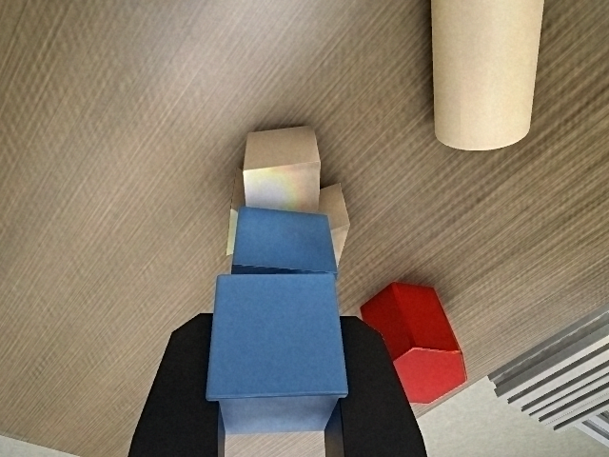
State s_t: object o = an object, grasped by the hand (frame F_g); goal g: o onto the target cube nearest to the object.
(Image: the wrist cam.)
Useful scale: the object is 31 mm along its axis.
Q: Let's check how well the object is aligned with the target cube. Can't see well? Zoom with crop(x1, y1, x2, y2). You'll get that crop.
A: crop(150, 107, 500, 457)
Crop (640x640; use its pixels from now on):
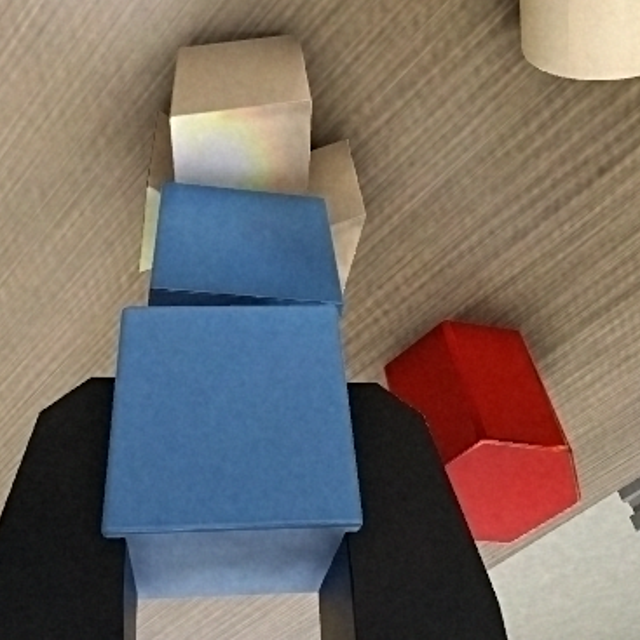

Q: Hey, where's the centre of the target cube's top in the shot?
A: [236, 363]

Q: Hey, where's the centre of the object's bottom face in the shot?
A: [229, 356]

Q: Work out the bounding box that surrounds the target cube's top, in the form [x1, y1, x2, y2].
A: [137, 286, 346, 429]

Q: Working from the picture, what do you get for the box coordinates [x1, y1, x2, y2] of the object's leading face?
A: [120, 302, 338, 402]

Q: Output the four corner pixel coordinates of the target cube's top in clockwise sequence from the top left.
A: [148, 286], [346, 304], [311, 429], [137, 417]

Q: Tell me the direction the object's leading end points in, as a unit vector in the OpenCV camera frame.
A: [-0.05, -0.77, 0.64]

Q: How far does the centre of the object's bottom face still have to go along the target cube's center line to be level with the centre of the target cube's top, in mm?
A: 5.1 mm

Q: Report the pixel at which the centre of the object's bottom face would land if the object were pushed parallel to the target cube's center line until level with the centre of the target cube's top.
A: [229, 333]

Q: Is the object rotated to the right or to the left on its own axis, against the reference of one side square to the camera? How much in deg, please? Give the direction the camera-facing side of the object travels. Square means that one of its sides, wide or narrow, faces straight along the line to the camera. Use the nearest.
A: Right, 1°

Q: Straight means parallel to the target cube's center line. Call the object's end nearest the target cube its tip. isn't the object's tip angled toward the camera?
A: yes

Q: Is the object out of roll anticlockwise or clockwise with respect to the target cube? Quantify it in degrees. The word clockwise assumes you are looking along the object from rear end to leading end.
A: Anticlockwise, 6°

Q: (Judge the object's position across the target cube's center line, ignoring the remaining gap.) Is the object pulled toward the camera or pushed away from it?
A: pulled

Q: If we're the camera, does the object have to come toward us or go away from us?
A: away from us

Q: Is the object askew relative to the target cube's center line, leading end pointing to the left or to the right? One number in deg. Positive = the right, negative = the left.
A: -1
